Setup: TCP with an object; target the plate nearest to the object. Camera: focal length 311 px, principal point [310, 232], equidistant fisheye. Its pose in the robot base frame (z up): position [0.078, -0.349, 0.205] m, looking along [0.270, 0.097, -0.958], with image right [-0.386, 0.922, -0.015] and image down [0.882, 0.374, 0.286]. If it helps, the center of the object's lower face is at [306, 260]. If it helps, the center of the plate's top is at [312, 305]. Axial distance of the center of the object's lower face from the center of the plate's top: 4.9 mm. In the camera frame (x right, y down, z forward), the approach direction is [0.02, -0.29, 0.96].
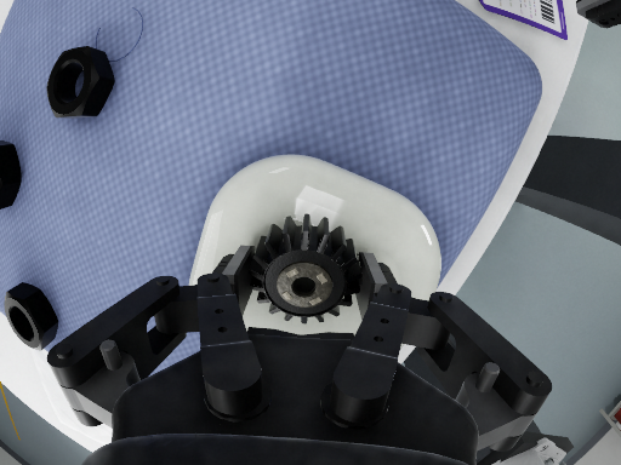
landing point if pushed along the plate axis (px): [306, 257]
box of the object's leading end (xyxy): [255, 213, 357, 300]

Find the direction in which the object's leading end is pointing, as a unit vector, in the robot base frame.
[-0.16, -0.06, -0.98]

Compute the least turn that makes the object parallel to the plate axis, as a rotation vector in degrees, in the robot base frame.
[3, -9, 0]
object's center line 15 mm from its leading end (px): [305, 277]

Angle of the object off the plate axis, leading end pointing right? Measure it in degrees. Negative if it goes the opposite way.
0.1
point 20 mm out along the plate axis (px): [312, 325]
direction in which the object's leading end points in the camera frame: [0.02, -0.45, 0.89]

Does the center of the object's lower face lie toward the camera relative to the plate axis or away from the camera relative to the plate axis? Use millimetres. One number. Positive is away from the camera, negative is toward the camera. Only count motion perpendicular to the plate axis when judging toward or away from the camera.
-28.8
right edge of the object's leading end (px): [357, 262]

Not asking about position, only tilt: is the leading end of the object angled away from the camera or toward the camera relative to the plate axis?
toward

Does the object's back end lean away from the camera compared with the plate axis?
yes
